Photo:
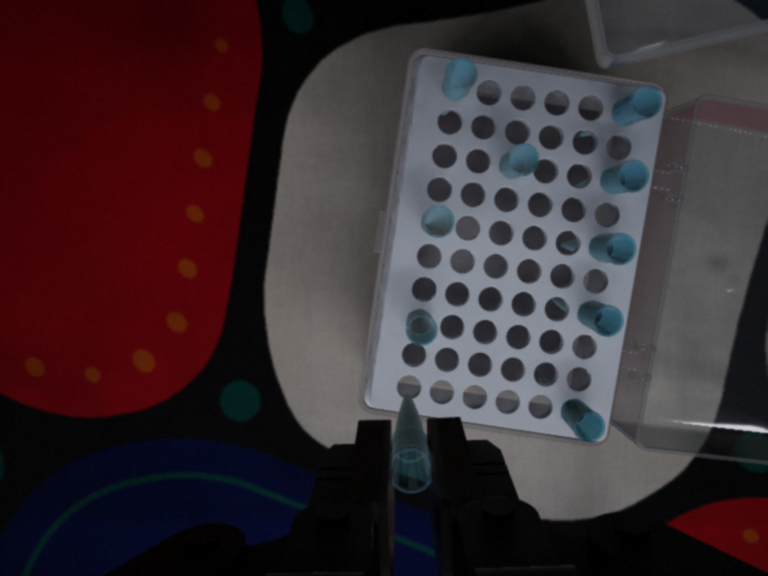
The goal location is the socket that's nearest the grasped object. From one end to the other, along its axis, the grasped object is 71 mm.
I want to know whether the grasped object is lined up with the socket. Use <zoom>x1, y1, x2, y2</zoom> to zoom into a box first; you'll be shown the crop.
<zoom>360, 350, 460, 450</zoom>
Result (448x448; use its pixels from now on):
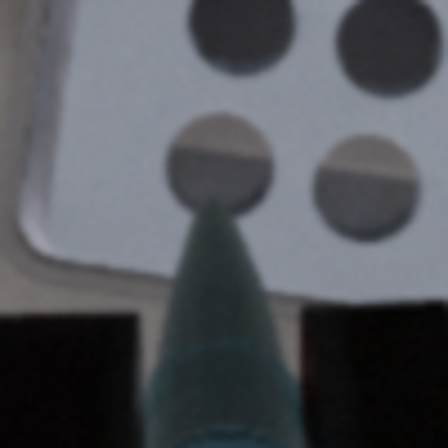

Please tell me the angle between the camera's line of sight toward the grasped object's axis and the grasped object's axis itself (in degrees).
12

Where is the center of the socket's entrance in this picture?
(220, 165)

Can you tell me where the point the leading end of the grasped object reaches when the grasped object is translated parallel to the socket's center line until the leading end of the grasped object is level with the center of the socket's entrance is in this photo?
(205, 142)

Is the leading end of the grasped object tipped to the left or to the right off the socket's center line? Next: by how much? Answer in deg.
1° right

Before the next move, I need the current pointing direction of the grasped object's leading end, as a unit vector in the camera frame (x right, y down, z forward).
[0.02, -0.06, 1.00]

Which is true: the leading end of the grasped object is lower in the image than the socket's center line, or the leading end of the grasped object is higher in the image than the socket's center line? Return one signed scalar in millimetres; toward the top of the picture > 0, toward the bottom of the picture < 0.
2

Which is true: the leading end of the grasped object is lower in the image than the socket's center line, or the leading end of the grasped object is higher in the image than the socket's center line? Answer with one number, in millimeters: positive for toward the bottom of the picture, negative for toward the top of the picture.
-2

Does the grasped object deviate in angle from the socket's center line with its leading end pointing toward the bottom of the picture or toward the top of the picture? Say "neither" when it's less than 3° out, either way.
neither

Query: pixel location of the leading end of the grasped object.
(212, 206)
